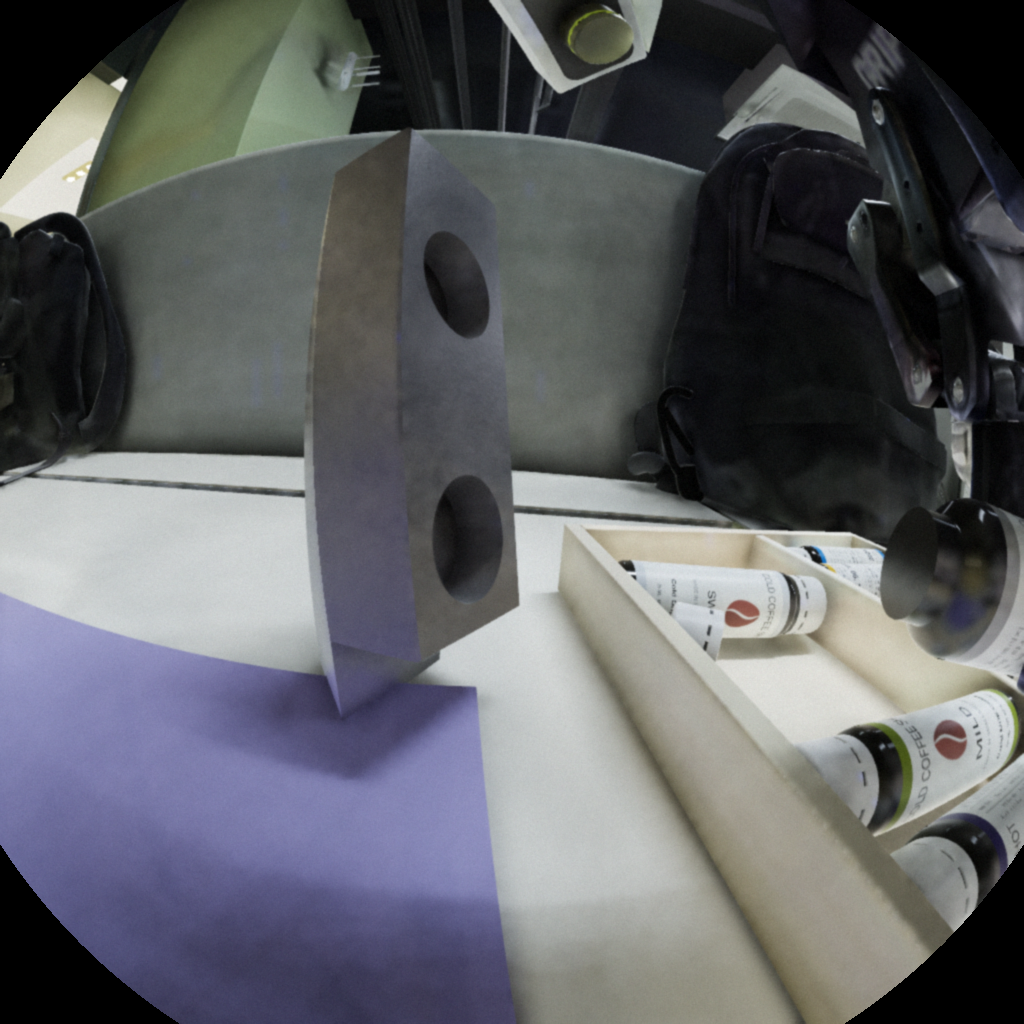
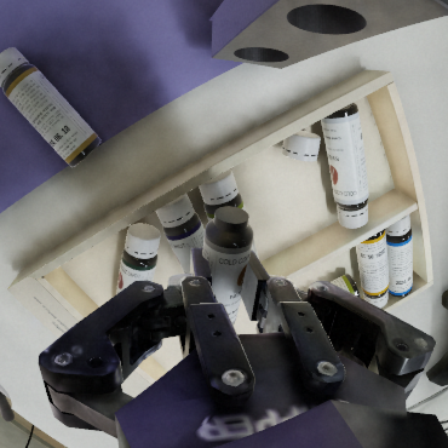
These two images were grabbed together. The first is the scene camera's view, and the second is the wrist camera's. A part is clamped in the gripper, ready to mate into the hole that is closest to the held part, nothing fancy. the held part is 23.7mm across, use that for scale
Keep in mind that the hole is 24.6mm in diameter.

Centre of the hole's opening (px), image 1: (472, 539)
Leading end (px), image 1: (906, 562)
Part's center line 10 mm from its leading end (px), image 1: (953, 577)
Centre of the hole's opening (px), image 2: (261, 55)
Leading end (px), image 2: (232, 214)
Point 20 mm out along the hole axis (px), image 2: (259, 98)
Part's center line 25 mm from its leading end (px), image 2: (225, 257)
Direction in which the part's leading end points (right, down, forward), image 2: [0.03, -0.85, -0.53]
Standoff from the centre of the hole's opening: 73.4 mm
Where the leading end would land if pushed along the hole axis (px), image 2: (242, 54)
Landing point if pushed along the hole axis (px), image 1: (450, 567)
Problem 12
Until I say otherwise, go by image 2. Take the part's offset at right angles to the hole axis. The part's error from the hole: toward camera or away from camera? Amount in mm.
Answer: Away from camera, 1.3 mm.
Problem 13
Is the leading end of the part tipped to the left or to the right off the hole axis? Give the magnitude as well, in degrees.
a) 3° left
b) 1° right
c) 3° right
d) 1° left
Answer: c
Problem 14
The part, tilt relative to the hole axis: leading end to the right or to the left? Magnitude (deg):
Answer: 3° right
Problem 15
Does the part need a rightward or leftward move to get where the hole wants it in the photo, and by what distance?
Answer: Rightward, 8.6 mm
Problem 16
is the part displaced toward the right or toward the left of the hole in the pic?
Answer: toward the left
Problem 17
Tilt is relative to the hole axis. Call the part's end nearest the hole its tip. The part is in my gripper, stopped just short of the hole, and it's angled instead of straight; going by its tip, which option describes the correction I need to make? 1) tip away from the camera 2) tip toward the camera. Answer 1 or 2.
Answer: 1
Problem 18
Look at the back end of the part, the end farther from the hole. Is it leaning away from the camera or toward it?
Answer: Away
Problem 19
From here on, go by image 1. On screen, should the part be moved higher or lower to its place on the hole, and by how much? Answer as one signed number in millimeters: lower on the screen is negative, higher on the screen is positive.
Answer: +5.3 mm
